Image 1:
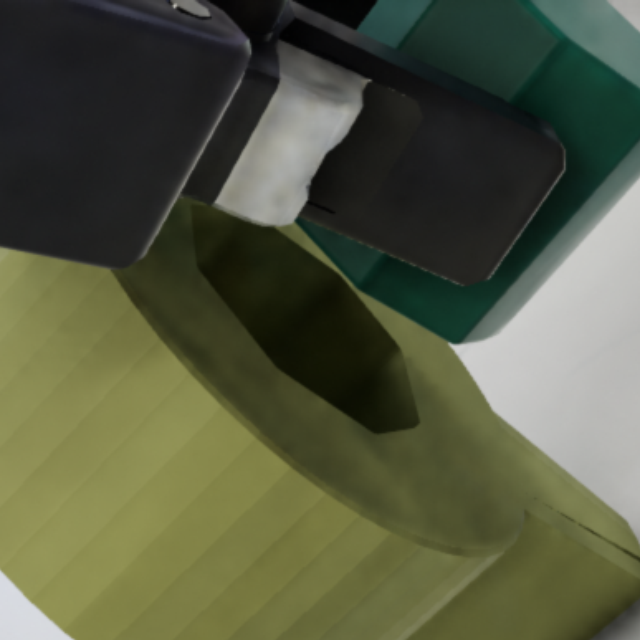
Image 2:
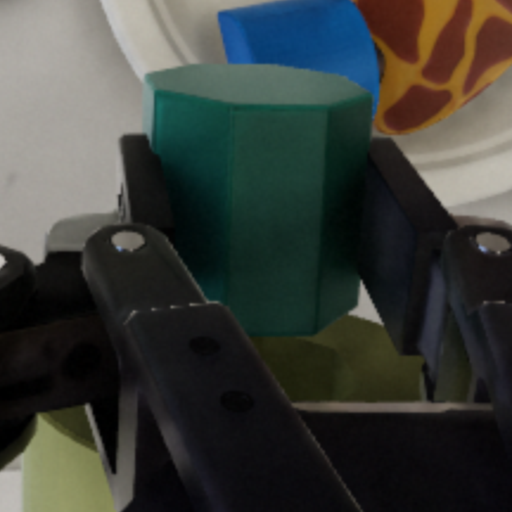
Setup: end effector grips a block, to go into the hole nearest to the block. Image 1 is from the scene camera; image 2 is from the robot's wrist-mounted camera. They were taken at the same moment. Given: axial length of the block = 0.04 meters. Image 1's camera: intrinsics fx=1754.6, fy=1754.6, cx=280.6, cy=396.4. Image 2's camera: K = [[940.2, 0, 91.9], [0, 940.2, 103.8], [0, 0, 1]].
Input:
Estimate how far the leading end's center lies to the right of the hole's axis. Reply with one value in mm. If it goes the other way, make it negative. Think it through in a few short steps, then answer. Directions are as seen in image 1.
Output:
Leading end at (384,246), hole at (310,316)
Gap along the axis ≈ 14.4 mm
Pushed straight in, it lands at (313,319)
Its miss has a component of 4.0 px to the right
Scale that way ≈ 7.35 px/mm
Offset = 4.0 / 7.35 = 0.5 mm
Answer: 0.5
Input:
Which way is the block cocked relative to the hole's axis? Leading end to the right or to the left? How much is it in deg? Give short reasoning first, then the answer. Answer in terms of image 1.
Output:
Leading end at (384,246)
30 mm back along its center line: (529,72)
If it were straight, that would be at (545,84)
The difference has a component of 19.3 px to the left
At about 7.93 px/mm, that's 19.3 / 7.93 = 2.4 mm
Its rear end leans asin(2.4 / 30) = 5° that way, so its leading end points to the right
Answer: 5° right
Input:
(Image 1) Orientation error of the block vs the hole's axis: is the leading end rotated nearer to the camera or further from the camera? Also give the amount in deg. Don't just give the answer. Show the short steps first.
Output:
If it were straight, the block would be seen about 74° from end-on
It's seen about 71° from end-on
Its rear end leans 74 - 71 = 3° nearer to the camera, so its leading end points further from the camera
Answer: 3° further
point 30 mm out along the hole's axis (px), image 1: (463,161)
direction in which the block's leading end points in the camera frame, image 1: [-0.58, 0.70, 0.42]
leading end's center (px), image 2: (244,292)
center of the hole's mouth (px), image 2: (240,367)
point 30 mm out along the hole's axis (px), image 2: (244,211)
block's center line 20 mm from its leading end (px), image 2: (249,189)
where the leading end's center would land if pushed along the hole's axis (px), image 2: (241,366)
